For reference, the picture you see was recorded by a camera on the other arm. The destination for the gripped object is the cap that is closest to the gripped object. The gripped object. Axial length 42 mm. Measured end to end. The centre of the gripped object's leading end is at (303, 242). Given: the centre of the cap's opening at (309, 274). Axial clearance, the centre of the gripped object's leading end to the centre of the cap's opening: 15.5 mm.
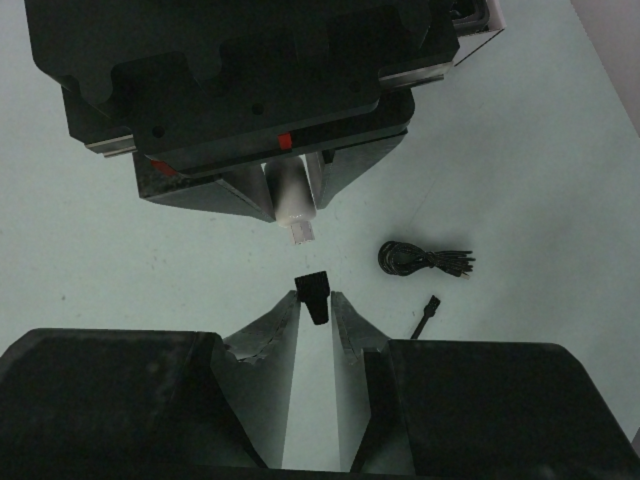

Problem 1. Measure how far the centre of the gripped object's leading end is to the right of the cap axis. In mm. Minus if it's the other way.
0

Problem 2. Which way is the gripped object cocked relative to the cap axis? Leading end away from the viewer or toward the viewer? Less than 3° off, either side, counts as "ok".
ok

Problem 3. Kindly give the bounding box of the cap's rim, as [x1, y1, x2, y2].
[296, 270, 323, 277]

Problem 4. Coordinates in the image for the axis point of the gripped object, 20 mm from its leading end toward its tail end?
(293, 203)

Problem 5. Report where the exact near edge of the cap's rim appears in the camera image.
(310, 274)

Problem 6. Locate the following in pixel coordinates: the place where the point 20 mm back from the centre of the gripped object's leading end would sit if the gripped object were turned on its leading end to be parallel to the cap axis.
(294, 203)

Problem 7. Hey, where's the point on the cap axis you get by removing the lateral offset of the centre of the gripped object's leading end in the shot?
(302, 243)

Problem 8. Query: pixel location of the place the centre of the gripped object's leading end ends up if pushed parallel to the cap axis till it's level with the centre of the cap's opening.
(310, 274)
